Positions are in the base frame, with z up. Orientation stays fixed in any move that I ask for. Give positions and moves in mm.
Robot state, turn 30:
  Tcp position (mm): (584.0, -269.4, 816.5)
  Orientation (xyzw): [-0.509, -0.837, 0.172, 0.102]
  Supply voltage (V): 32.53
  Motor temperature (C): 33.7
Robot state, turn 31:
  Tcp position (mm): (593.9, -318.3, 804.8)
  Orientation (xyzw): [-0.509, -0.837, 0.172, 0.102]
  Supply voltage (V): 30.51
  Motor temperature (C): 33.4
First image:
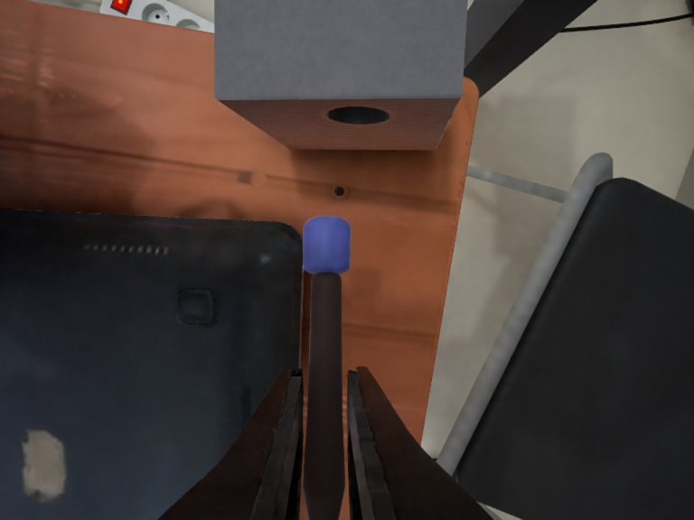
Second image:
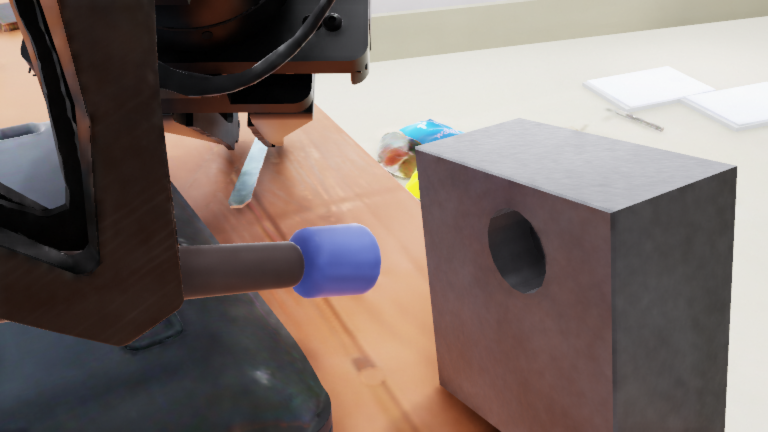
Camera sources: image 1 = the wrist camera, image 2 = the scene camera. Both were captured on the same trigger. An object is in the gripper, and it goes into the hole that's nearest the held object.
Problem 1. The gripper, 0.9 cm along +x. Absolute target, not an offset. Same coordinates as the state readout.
(602.9, -318.3, 804.8)

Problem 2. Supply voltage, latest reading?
30.51 V

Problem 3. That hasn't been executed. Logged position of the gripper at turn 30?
(584.0, -269.4, 816.5)

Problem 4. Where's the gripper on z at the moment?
804.8 mm
